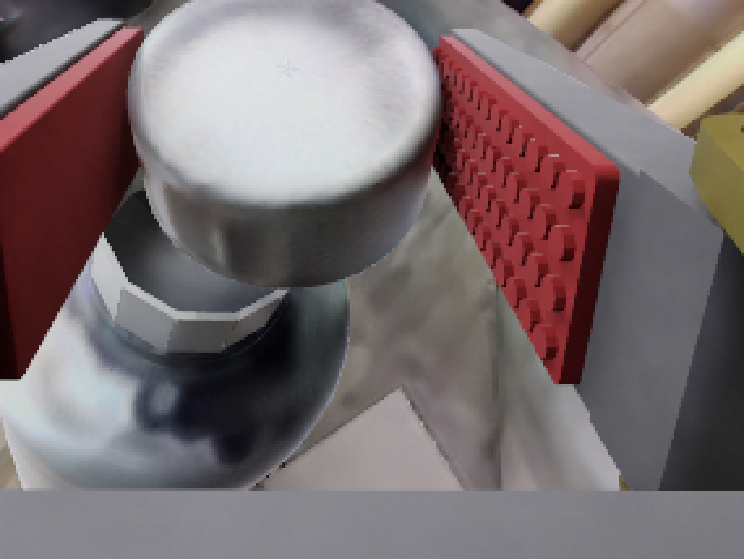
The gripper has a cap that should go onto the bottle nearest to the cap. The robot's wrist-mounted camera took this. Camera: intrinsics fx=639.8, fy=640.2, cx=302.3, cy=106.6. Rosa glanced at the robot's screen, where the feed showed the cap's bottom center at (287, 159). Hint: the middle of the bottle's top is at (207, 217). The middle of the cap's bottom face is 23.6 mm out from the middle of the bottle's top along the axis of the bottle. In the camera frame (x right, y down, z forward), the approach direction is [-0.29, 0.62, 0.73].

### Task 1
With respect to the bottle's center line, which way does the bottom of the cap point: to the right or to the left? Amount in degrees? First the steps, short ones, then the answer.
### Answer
Bottom at (287, 159)
20 mm back along its center line: (289, 80)
If it were straight, that would be at (323, 84)
The difference has a component of 33.5 px to the left
At about 6.68 px/mm, that's 33.5 / 6.68 = 5.0 mm
Its top leans asin(5.0 / 20) = 14° that way, so its bottom points to the right
Final answer: Right, 14°
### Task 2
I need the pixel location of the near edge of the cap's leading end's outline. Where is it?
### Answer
(240, 285)
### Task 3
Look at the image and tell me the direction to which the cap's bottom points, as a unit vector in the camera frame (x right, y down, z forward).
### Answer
[-0.03, 0.65, 0.76]
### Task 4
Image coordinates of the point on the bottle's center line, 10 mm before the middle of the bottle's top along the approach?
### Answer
(217, 191)
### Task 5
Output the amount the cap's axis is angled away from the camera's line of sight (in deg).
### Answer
36°
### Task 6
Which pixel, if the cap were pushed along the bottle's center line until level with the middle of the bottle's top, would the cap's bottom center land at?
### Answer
(254, 225)
